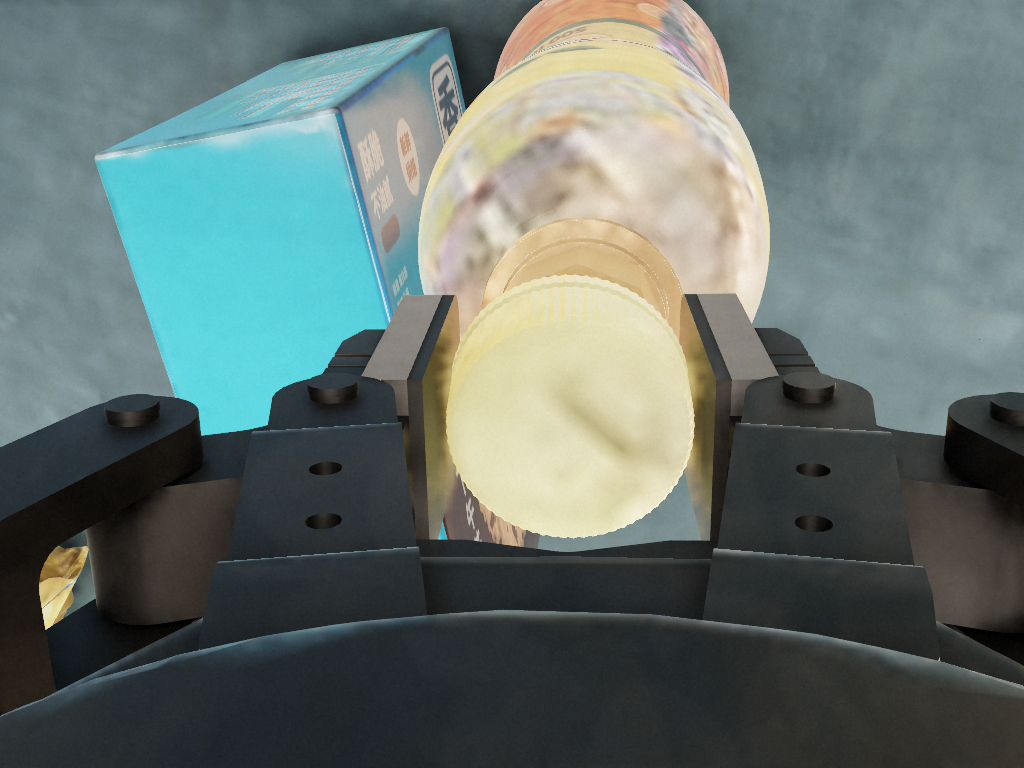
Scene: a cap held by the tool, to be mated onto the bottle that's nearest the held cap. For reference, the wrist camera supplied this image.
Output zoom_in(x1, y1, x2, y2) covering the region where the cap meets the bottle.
zoom_in(340, 110, 790, 560)
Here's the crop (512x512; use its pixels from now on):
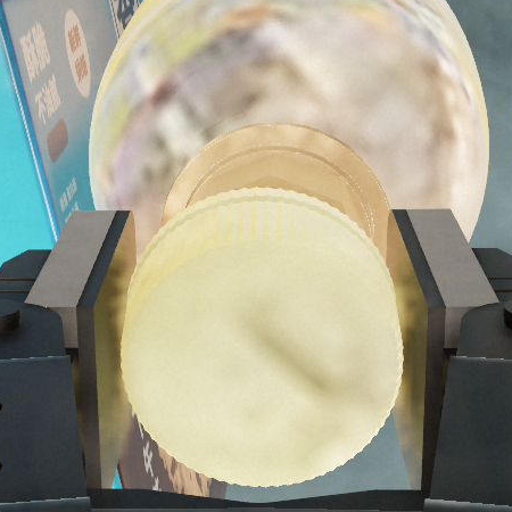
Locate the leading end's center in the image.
[260, 314]
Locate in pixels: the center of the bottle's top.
[271, 269]
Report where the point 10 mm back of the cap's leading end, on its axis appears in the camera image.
[259, 352]
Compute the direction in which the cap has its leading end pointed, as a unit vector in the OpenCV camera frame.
[0.05, -0.40, 0.91]
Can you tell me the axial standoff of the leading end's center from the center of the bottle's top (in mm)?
22
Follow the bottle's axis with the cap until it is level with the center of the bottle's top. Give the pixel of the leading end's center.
[273, 249]
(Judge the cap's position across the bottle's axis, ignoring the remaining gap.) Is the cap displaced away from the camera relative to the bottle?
No
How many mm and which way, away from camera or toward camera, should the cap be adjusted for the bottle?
3 mm away from the camera.
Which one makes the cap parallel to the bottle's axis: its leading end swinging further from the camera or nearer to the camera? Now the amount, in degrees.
1° further
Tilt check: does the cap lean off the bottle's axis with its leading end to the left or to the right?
Left
